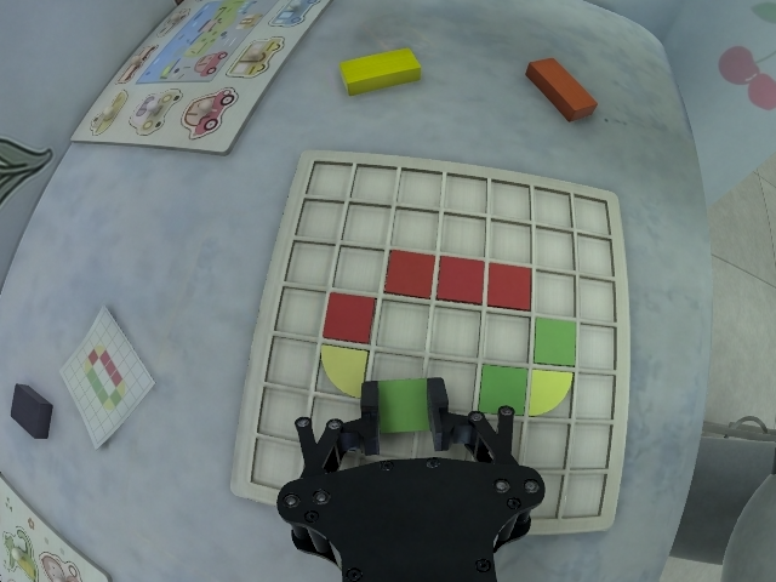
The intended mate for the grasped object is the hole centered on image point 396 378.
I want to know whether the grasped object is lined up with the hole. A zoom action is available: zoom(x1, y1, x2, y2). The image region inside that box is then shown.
zoom(310, 310, 470, 470)
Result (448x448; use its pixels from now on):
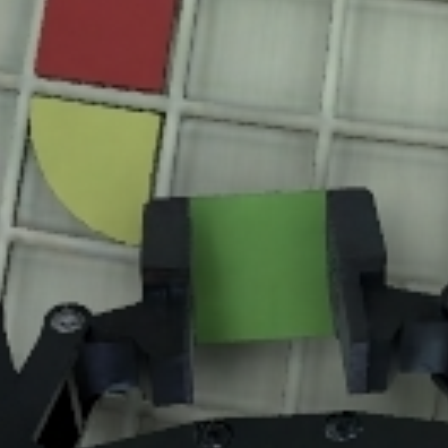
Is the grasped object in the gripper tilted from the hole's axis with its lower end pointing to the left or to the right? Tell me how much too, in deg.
Can't tell exactly from this view: probably between 20.0° left and 22.0° right. A closer look or another angle would help.
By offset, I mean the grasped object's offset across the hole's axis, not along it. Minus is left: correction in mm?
-3 mm
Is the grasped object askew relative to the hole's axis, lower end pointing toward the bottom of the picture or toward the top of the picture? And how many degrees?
Hard to tell from this view: somewhere between 15.0° up and 27.0° down. A closer look or another angle would help.
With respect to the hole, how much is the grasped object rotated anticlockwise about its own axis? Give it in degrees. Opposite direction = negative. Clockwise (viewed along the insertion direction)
10.6
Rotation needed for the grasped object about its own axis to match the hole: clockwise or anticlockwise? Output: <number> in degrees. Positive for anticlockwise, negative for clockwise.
-10.6
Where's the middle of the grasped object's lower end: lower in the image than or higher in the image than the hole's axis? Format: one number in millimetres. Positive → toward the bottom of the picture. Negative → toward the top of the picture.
14
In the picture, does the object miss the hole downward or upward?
It misses downward in the picture.
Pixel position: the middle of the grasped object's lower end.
(259, 265)
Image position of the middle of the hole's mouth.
(240, 191)
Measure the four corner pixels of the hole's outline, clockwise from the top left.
(180, 113), (319, 131), (301, 269), (160, 251)
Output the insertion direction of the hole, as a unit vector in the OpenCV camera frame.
[0.03, 0.29, 0.96]
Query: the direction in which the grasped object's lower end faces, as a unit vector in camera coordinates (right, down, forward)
[0.01, 0.20, 0.98]
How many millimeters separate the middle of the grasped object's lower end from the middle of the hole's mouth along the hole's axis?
Hard to tell when looking along the axis: roughly 0 to 17 mm. A side view would settle it.
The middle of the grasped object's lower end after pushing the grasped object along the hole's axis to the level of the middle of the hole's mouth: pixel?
(258, 264)
